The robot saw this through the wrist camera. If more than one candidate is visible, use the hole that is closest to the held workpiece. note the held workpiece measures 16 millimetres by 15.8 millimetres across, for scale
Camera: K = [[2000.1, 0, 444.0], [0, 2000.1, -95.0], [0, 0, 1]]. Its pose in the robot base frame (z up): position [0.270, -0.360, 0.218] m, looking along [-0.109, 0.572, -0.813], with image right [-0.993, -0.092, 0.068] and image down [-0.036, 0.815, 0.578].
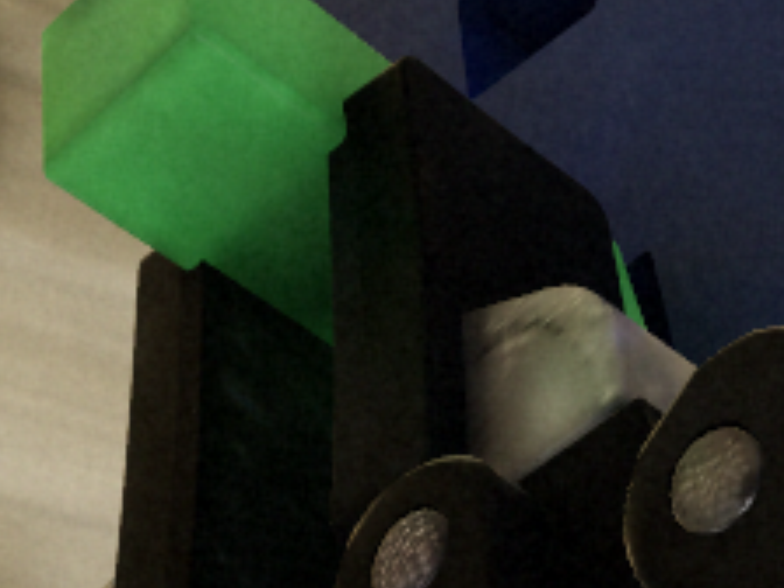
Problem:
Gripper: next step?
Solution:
Turn the held workpiece 5° clockwise, as seen from its tail end. Then push it straight in.
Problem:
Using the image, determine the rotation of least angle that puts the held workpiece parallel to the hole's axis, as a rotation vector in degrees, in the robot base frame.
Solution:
[0, 0, 0]
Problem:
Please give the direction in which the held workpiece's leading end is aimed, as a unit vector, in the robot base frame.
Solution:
[-0.74, 0.67, -0.01]
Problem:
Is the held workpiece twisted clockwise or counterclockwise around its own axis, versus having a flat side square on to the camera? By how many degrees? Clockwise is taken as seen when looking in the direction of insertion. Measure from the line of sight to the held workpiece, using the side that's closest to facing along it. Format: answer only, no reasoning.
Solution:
Clockwise, 28°
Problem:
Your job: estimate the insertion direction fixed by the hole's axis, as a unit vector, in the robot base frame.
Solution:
[-0.74, 0.67, 0.00]
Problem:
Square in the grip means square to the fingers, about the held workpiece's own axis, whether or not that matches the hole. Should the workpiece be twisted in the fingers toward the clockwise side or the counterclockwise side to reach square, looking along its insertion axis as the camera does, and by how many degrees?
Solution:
the clockwise side, 5 degrees
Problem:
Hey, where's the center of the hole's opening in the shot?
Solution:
(587, 376)
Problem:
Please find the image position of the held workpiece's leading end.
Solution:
(571, 366)
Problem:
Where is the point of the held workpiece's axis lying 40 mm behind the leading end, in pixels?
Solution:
(204, 104)
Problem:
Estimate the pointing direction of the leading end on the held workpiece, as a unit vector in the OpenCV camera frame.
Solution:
[0.67, 0.57, 0.47]
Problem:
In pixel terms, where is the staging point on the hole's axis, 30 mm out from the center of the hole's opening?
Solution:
(324, 186)
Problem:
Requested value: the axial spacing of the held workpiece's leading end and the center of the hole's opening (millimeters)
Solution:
2 mm
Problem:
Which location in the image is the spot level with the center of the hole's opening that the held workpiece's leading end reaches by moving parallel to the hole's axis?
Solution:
(589, 379)
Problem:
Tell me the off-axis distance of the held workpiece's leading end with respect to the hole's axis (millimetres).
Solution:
0 mm
